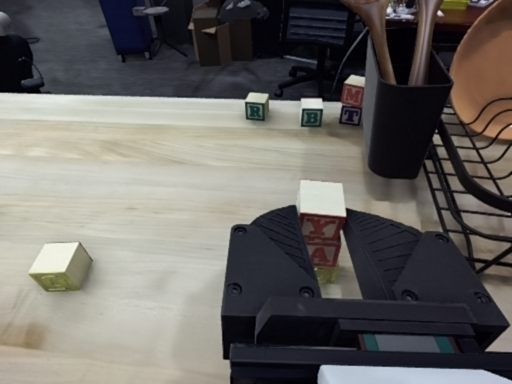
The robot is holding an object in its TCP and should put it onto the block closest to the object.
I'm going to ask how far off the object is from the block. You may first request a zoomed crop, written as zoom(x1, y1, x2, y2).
zoom(270, 180, 370, 280)
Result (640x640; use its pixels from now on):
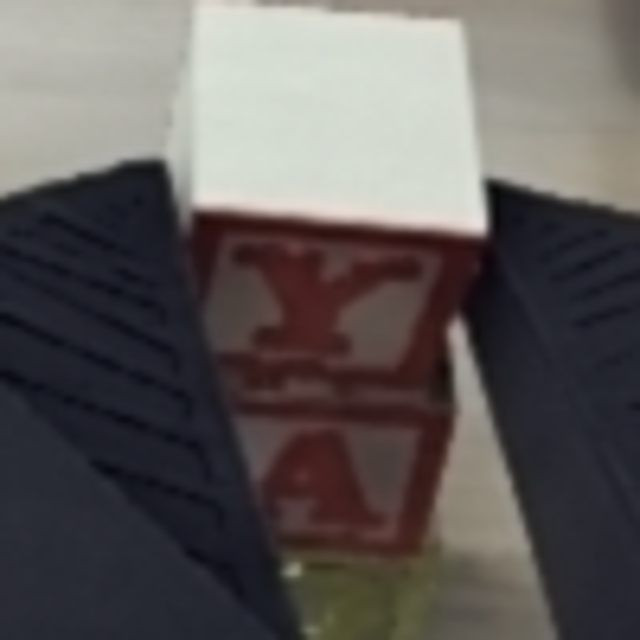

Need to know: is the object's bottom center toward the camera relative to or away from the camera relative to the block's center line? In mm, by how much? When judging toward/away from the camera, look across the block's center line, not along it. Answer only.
Away, 0.7 mm

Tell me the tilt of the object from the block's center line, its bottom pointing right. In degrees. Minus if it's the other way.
-5

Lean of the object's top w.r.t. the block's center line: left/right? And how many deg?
Right, 5°

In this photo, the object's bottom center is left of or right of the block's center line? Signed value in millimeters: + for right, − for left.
-4.1

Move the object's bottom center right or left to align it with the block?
Right

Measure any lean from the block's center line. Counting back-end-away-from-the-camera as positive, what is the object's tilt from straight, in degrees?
-5 degrees

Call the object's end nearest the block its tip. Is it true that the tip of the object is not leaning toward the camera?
Yes

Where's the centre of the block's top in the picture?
[319, 298]

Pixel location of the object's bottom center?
[286, 270]

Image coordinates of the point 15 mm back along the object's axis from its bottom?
[309, 191]

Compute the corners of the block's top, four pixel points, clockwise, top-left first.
[192, 195], [438, 210], [460, 414], [189, 394]

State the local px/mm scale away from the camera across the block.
6.6

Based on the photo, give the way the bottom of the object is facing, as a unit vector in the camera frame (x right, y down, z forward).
[-0.02, 0.66, 0.75]

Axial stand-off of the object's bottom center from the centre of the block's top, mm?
3.1 mm

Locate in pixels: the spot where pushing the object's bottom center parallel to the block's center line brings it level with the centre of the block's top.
[283, 287]

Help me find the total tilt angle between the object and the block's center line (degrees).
6°
